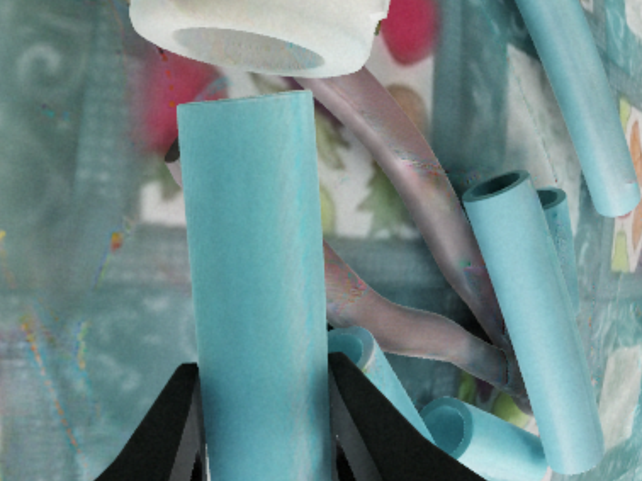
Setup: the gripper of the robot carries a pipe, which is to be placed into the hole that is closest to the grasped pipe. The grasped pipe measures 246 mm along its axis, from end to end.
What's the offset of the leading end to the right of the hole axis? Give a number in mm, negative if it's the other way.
+0.5

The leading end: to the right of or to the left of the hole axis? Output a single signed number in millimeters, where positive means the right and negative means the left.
+0.5

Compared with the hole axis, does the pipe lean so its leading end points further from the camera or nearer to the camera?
nearer

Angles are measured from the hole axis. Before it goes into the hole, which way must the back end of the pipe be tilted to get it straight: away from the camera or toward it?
The back end must be tilted 7° toward the camera.

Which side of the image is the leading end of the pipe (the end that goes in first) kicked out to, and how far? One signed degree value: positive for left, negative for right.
14°

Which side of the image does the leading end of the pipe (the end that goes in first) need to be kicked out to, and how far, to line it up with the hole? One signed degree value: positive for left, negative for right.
-14°

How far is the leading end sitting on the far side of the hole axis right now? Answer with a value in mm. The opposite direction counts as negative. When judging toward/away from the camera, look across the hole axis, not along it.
+6.2

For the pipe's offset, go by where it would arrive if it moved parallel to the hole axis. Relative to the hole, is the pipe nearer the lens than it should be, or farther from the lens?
Farther

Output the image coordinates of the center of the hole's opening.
(247, 50)

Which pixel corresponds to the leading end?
(243, 93)

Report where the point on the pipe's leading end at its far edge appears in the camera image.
(241, 95)

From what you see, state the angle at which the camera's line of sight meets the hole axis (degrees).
77°

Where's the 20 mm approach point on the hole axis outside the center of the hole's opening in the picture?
(223, 187)

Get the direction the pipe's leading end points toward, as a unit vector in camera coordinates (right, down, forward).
[-0.08, -0.99, -0.11]

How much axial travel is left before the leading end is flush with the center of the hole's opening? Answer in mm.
5.3 mm

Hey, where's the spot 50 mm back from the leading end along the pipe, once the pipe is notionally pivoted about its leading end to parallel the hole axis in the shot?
(188, 408)

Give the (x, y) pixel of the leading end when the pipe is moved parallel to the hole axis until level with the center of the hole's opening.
(249, 60)
